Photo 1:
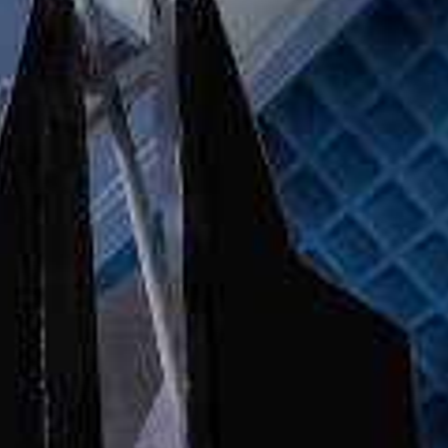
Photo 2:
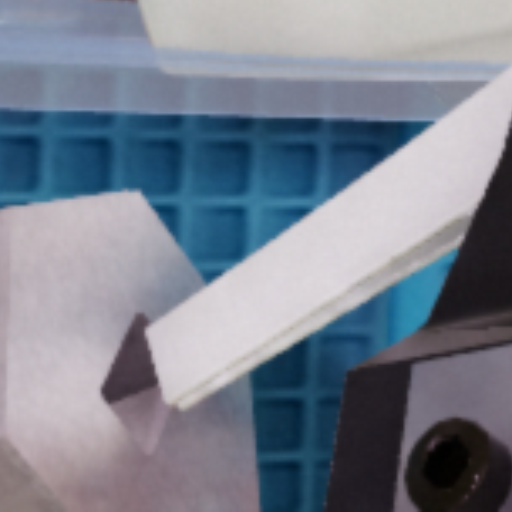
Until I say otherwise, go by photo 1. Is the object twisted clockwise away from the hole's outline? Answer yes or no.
No
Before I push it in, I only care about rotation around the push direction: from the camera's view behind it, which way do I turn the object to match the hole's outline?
Clockwise
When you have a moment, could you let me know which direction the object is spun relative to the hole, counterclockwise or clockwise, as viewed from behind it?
Counterclockwise
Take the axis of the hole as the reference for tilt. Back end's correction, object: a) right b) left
a
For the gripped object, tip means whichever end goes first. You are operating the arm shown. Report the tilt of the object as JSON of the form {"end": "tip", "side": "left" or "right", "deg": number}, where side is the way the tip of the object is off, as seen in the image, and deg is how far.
{"end": "tip", "side": "right", "deg": 2}
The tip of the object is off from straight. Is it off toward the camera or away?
toward
